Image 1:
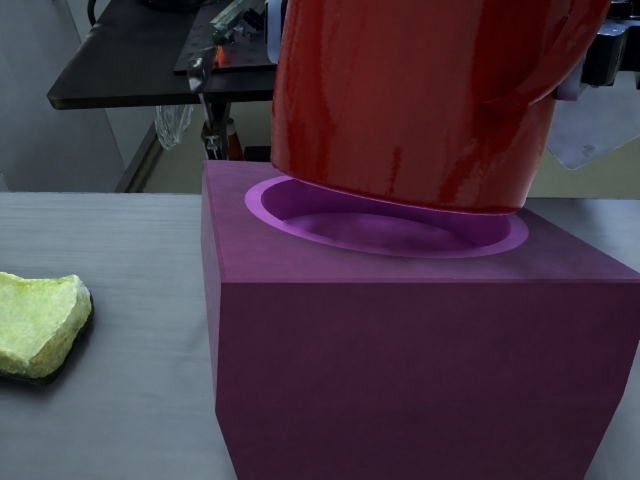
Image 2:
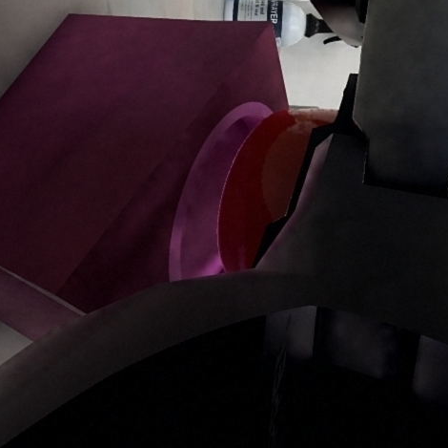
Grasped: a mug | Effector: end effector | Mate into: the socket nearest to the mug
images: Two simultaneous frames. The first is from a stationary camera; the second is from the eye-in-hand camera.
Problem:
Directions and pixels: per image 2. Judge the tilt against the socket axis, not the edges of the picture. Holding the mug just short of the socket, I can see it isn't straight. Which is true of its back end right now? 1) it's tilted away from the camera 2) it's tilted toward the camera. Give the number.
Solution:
2
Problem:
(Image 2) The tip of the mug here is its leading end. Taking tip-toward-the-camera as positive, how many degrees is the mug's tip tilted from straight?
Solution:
-8 degrees
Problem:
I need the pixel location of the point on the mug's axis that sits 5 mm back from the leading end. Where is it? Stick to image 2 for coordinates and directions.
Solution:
(282, 199)
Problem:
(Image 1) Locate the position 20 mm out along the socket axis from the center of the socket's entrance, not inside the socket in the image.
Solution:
(391, 146)
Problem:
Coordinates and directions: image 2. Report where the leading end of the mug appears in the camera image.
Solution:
(272, 196)
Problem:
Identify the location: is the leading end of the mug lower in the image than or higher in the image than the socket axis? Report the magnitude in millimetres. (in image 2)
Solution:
higher, 8 mm
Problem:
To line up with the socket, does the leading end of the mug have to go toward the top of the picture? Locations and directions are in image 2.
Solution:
no
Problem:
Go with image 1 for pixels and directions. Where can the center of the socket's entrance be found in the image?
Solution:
(383, 206)
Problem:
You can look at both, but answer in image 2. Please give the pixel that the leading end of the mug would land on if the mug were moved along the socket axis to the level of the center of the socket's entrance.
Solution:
(254, 192)
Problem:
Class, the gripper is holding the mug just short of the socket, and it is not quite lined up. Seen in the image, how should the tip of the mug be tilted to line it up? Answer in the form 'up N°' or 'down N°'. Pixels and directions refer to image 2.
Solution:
down 2°
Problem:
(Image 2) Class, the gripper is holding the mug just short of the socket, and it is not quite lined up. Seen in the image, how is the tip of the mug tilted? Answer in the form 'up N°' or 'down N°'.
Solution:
up 2°
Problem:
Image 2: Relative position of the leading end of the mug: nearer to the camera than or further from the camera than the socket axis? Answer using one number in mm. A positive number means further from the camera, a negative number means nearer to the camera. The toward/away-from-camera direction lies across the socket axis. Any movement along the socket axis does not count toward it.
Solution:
7
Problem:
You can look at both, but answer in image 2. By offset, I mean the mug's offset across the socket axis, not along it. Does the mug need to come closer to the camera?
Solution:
Yes.
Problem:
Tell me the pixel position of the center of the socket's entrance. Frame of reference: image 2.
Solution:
(243, 209)
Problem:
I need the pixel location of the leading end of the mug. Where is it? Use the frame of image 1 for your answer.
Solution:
(391, 188)
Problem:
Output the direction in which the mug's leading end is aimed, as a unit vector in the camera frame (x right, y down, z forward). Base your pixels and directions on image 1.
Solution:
[-0.17, 0.96, 0.22]
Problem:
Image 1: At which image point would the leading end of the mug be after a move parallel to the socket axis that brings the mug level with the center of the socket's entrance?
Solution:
(387, 216)
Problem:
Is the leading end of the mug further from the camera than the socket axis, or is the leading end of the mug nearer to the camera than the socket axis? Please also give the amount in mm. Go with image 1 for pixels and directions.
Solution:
nearer, 11 mm
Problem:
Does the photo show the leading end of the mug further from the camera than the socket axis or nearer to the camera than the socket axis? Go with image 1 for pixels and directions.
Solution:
nearer
